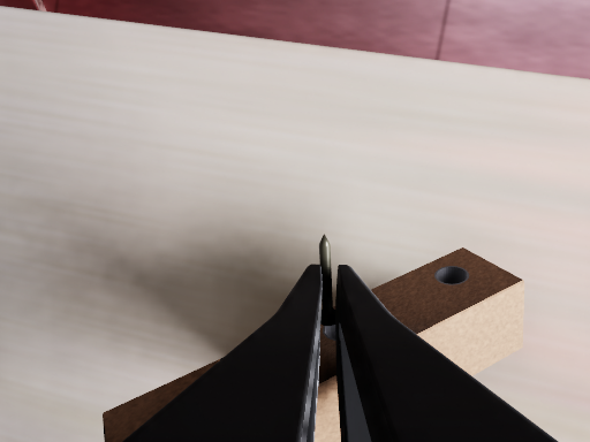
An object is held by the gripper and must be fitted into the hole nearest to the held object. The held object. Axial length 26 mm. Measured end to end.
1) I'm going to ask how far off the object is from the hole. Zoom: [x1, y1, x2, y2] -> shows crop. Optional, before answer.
[240, 210, 450, 420]
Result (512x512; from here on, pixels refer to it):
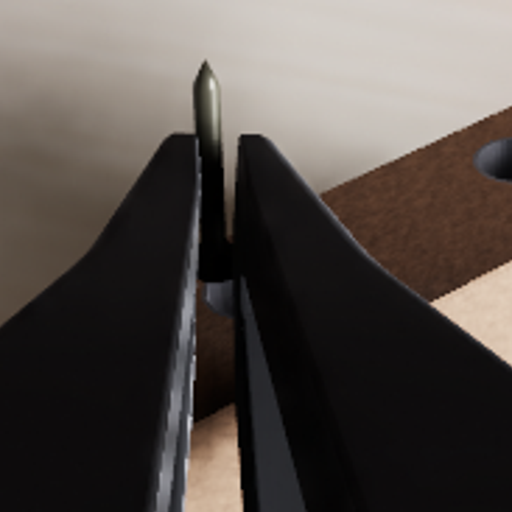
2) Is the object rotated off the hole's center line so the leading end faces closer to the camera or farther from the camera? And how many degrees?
Farther, 1.7°
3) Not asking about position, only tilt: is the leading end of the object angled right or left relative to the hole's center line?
Left
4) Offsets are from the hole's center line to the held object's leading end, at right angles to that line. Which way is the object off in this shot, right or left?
It's off to the left.
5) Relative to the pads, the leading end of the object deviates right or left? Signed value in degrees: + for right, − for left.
3.9
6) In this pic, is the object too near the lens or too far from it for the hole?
Too near
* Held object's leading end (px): [214, 264]
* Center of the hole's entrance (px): [245, 288]
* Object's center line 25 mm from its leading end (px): [205, 64]
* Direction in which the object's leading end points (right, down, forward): [0.07, 0.88, 0.47]
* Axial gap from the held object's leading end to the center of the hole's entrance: 7 mm
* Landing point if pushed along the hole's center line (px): [224, 314]
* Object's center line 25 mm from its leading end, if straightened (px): [172, 65]
